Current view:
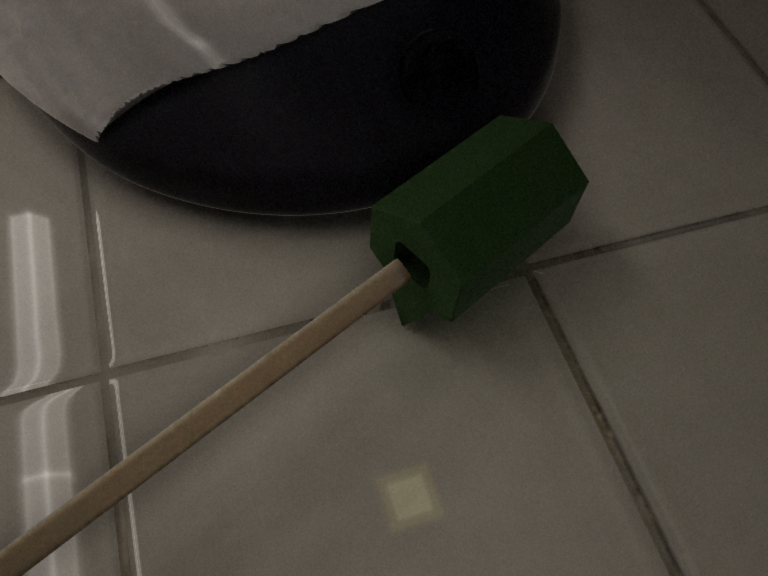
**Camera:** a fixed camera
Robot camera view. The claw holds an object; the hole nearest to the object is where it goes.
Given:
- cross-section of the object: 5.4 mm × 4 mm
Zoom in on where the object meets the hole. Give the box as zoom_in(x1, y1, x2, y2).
zoom_in(330, 170, 520, 360)
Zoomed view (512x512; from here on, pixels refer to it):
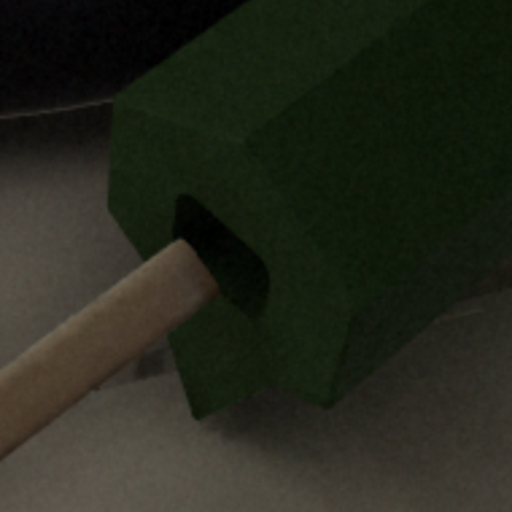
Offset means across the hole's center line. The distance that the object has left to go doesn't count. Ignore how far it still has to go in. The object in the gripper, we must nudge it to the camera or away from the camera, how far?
Away from the camera, 3.0 mm.
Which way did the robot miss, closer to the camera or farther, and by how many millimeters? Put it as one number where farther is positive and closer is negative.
-3.0 mm
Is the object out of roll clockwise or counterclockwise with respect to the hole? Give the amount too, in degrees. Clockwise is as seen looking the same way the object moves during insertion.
clockwise, 26 degrees
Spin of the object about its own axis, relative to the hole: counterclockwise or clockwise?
clockwise
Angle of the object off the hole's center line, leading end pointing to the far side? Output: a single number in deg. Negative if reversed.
2
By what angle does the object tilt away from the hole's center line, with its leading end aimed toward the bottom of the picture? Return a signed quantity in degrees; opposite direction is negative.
1
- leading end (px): [193, 270]
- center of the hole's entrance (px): [220, 257]
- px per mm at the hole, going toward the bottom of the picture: 12.3
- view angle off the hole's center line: 65 degrees
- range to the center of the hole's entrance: 14.6 cm
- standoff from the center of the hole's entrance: 3.9 mm
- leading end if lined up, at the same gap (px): [185, 284]
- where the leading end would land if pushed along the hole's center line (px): [229, 242]
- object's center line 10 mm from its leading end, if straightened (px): [100, 342]
